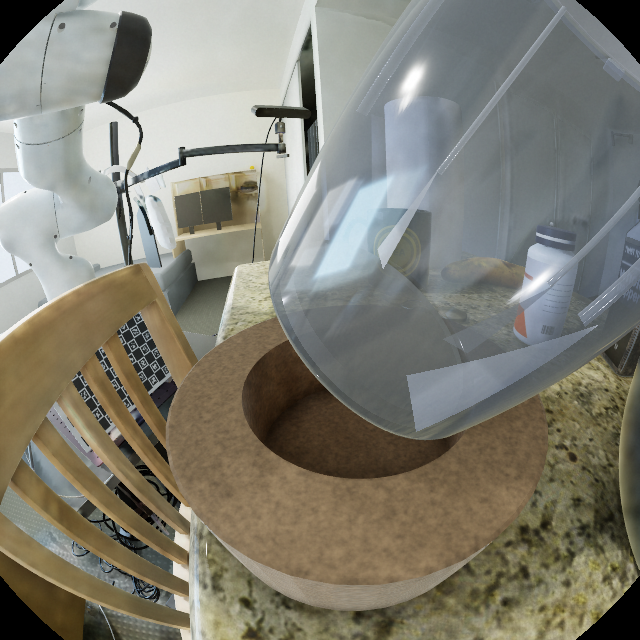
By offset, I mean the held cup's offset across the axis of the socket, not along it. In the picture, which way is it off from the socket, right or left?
right

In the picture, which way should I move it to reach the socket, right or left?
left

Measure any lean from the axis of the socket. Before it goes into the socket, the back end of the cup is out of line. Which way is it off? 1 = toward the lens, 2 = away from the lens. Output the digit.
1

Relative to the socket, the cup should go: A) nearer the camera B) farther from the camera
B

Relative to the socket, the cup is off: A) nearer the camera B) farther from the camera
A

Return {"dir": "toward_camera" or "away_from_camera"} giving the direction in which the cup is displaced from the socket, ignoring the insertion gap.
{"dir": "toward_camera"}

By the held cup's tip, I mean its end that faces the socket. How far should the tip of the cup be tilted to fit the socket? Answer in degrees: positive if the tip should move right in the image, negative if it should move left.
+36.1°

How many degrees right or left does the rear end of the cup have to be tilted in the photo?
36.1° left.
